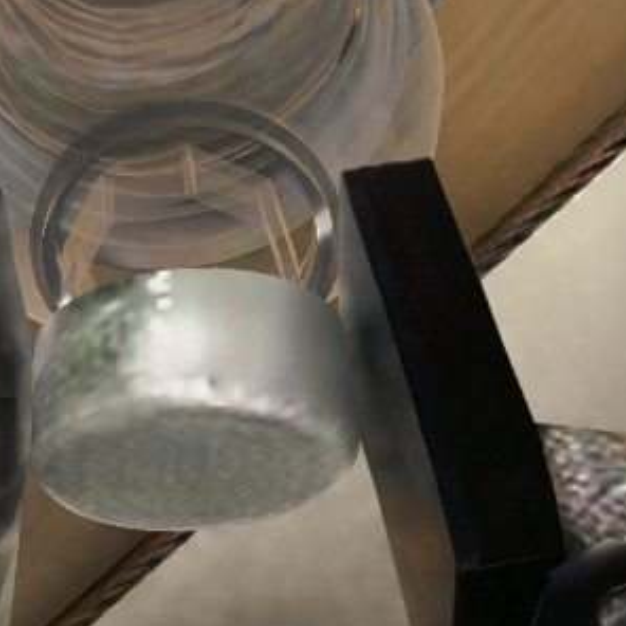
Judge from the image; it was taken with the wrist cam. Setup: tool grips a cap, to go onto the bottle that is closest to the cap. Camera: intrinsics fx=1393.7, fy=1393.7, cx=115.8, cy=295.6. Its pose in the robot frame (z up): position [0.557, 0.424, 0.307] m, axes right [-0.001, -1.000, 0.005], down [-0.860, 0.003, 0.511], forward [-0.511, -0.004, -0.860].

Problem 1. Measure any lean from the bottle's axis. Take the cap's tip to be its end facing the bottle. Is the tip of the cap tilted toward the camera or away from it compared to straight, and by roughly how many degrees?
Toward the camera, 29°

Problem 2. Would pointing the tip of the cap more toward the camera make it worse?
Yes

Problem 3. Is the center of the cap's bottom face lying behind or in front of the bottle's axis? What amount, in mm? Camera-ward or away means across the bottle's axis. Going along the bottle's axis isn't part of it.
Behind, 0.2 mm

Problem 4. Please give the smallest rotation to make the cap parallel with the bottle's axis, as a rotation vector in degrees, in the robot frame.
[-2, 29, 0]

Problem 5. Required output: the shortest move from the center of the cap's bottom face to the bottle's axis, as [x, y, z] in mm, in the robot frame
[0.2, 0.1, 0.0]

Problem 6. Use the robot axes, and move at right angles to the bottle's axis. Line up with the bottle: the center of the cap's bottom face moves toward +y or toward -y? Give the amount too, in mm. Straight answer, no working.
+y, 0.1 mm
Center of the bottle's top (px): x=182, y=293
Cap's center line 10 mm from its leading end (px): x=198, y=464
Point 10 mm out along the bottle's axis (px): x=187, y=356
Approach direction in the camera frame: [-0.01, -0.51, 0.86]
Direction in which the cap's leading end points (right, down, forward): [-0.05, -0.86, 0.51]
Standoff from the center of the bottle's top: 9.0 mm
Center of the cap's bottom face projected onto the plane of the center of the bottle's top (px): x=183, y=295
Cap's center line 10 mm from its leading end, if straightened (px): x=195, y=423
